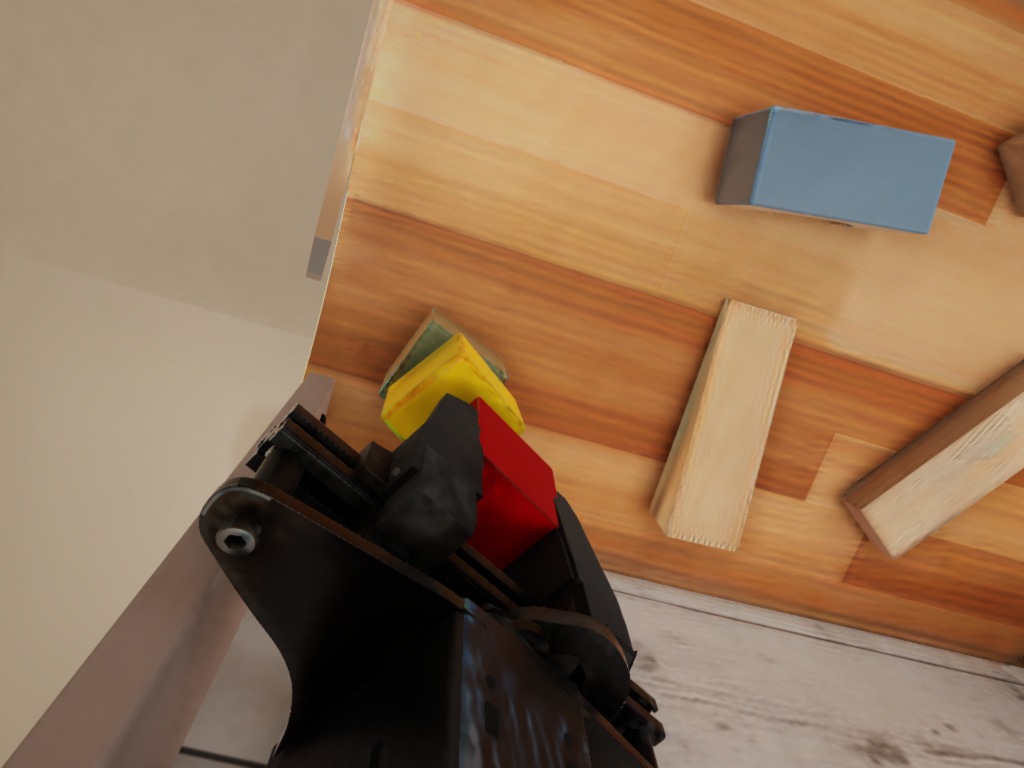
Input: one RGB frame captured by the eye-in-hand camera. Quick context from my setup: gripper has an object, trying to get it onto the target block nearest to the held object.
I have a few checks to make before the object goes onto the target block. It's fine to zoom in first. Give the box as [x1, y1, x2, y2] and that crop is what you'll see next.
[270, 320, 620, 670]
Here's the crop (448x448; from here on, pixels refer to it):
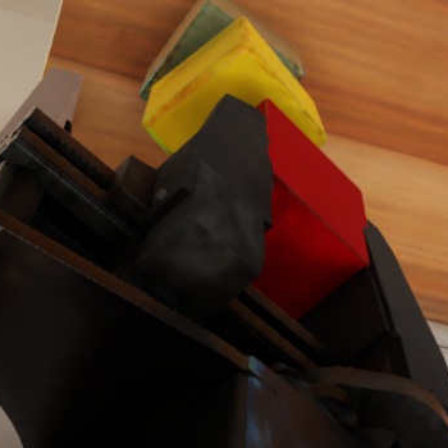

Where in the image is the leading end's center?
(265, 184)

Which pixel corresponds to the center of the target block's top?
(236, 133)

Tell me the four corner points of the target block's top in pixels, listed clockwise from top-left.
(138, 124), (247, 39), (330, 141), (225, 221)

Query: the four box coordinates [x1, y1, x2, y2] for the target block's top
[138, 39, 330, 221]

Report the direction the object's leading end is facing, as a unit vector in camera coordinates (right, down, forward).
[-0.03, -0.38, 0.92]

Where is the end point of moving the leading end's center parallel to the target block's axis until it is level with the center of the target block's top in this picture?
(263, 171)

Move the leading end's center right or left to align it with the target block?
Left

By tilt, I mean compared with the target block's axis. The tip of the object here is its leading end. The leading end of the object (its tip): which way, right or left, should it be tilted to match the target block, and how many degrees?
Left, 5°

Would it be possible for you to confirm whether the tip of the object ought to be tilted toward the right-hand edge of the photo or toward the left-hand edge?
It ought to be tilted toward the left-hand edge.

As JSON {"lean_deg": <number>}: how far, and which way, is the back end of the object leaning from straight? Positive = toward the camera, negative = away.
{"lean_deg": -7}

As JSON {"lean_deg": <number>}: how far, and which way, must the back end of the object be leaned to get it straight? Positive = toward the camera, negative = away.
{"lean_deg": 7}

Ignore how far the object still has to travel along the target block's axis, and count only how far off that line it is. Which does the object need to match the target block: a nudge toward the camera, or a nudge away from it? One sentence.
It needs a nudge toward the camera.

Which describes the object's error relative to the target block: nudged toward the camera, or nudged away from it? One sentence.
It's nudged away from the camera.

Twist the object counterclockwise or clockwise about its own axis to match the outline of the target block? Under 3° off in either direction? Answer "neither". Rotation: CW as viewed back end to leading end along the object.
Clockwise
